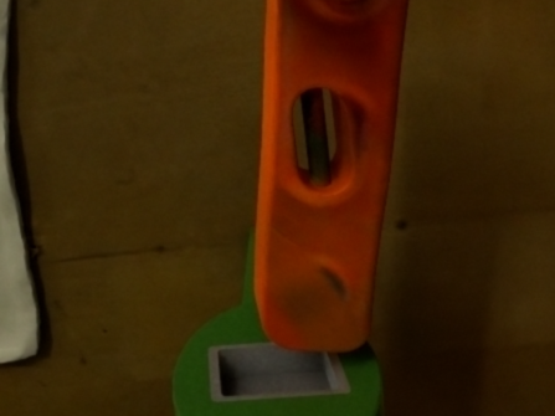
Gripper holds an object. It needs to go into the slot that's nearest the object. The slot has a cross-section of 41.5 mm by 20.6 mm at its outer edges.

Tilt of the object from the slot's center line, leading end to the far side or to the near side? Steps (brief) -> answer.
If it were straight, the object would be seen about 51° from end-on
It's seen about 49° from end-on
Its rear end leans 51 - 49 = 2° to the near side, so its leading end points to the far side
So: far side
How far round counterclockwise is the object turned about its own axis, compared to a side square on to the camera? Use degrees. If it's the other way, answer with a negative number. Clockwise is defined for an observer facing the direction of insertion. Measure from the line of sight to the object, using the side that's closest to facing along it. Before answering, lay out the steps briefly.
Across its leading end, its midline runs from (271,332) to (345,335)
Square to the camera, that would run from (271,326) to (346,341)
So it's rolled about 12° counterclockwise
So: +12
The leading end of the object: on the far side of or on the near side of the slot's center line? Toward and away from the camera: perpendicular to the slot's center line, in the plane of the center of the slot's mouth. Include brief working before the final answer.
Leading end at (308,334), slot at (275,368)
Gap along the axis ≈ 10.8 mm
Pushed straight in, it lands at (310,361)
Its miss has a component of 4.6 px to the far side
Scale that way ≈ 2.28 px/mm
Offset = 4.6 / 2.28 = 2.0 mm
So: far side
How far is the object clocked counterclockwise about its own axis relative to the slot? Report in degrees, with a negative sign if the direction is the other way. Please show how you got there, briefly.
Across its leading end, its midline runs from (271,332) to (345,335)
Matched to the slot, that would run from (271,331) to (345,336)
So it's rolled about 1° counterclockwise
So: +1
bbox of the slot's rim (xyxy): [218, 343, 338, 395]
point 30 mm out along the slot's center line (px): (267,289)
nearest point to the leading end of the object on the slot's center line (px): (272,340)
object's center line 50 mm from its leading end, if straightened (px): (296,200)
